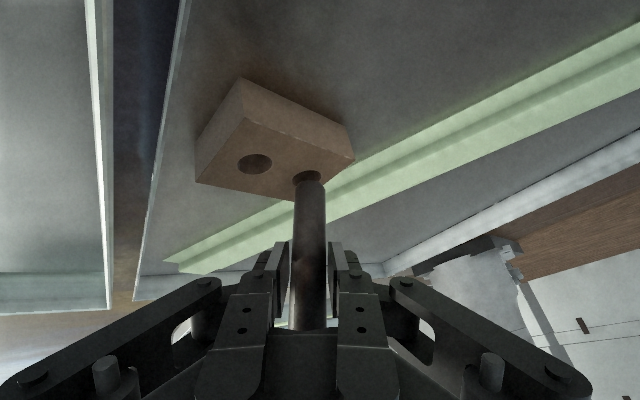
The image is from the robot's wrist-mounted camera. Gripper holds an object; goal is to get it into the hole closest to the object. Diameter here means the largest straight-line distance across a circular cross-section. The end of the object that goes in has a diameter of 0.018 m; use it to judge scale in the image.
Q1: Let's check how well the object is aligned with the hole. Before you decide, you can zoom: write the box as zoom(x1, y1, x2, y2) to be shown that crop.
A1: zoom(140, 90, 340, 290)
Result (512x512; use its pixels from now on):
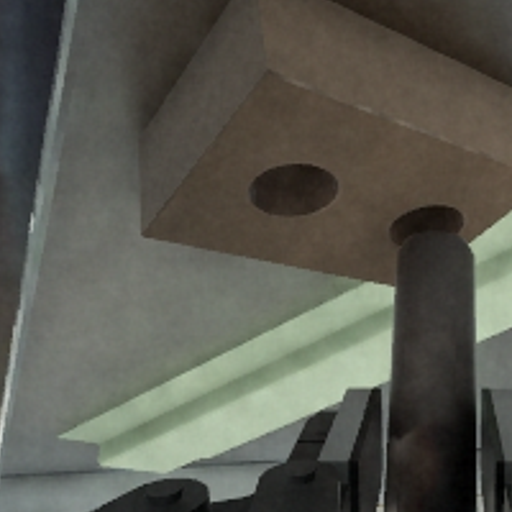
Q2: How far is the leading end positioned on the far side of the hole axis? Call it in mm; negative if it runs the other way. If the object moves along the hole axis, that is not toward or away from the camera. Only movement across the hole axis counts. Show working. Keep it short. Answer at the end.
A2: Leading end at (435, 246), hole at (426, 227)
Gap along the axis ≈ 10.7 mm
Pushed straight in, it lands at (427, 207)
Its miss has a component of 19.7 px closer to the camera
Scale that way ≈ 2.22 px/mm
Offset = 19.7 / 2.22 = 8.9 mm
=> -8.9
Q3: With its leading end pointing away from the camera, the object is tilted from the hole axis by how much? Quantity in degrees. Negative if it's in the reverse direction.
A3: -3
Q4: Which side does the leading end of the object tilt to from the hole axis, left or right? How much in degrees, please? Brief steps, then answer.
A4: Leading end at (435, 246)
50 mm back along its center line: (431, 468)
If it were straight, that would be at (484, 458)
The difference has a component of 54.9 px left
At about 4.99 px/mm, that's 54.9 / 4.99 = 11.0 mm
Its back end leans asin(11.0 / 50) = 13° that way, so its leading end points right
=> right, 13 degrees
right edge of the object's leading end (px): (472, 245)
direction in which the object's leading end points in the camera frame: [0.01, -0.92, 0.40]
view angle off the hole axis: 59 degrees
